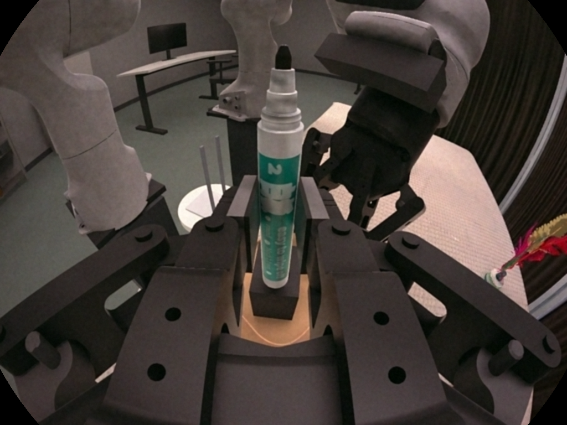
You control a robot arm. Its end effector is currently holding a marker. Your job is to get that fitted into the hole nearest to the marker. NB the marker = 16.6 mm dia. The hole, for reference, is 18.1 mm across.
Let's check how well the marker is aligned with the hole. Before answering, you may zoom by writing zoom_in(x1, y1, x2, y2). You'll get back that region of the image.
zoom_in(230, 230, 350, 350)
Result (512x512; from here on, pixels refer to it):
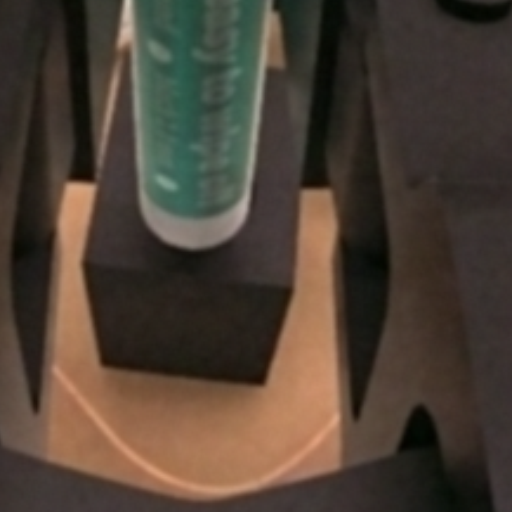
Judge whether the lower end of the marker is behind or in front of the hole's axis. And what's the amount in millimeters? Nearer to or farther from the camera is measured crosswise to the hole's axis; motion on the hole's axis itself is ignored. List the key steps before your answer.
Bottom at x=194, y=201, hole at x=202, y=188
Gap along the axis ≈ 12.3 mm
Pushed straight in, it lands at x=192, y=236
Its miss has a component of 49.0 px toward the viewer
Scale that way ≈ 5.23 px/mm
Offset = 49.0 / 5.23 = 9.4 mm
Answer: 9.4 mm in front
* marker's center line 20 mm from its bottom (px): x=196, y=131
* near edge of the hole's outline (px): x=200, y=235
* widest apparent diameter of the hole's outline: 106 px
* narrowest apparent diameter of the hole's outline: 92 px
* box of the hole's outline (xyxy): [150, 143, 255, 235]
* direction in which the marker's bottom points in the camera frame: [-0.04, 0.71, 0.70]
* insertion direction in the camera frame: [-0.06, 0.70, 0.71]
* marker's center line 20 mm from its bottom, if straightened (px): x=198, y=133
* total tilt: 1 degree
